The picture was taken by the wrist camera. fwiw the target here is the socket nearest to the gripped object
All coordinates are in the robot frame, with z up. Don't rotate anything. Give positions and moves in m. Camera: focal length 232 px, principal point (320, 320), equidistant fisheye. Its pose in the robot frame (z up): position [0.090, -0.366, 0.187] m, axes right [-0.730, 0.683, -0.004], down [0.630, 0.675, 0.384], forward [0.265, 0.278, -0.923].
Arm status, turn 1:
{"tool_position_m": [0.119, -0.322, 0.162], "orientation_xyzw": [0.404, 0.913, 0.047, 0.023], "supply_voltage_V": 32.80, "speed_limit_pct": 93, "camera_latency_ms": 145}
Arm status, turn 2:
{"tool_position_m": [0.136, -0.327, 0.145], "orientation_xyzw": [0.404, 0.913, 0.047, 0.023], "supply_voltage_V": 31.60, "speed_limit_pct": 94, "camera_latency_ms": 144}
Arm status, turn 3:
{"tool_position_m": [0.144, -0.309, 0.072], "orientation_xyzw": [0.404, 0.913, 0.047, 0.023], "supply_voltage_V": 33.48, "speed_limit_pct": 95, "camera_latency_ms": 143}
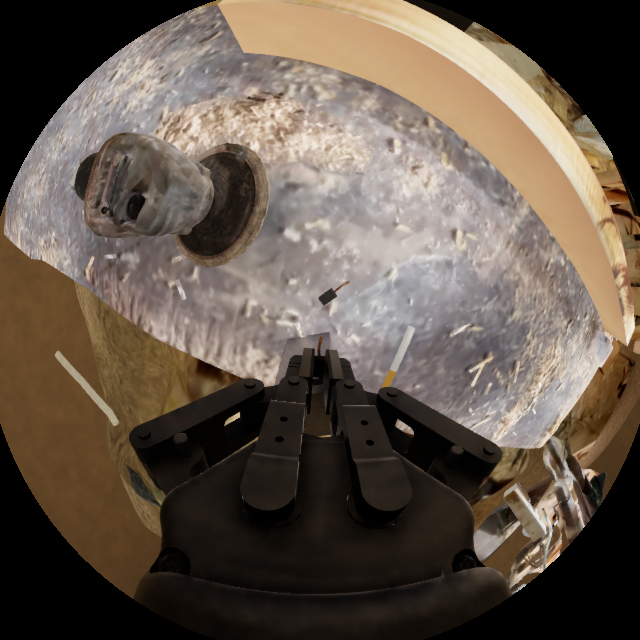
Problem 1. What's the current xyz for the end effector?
[0.144, -0.309, 0.072]

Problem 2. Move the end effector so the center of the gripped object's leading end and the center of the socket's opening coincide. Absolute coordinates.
[0.145, -0.307, 0.075]

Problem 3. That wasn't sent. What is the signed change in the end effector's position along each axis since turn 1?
[0.025, 0.013, -0.090]

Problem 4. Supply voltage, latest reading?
33.48 V
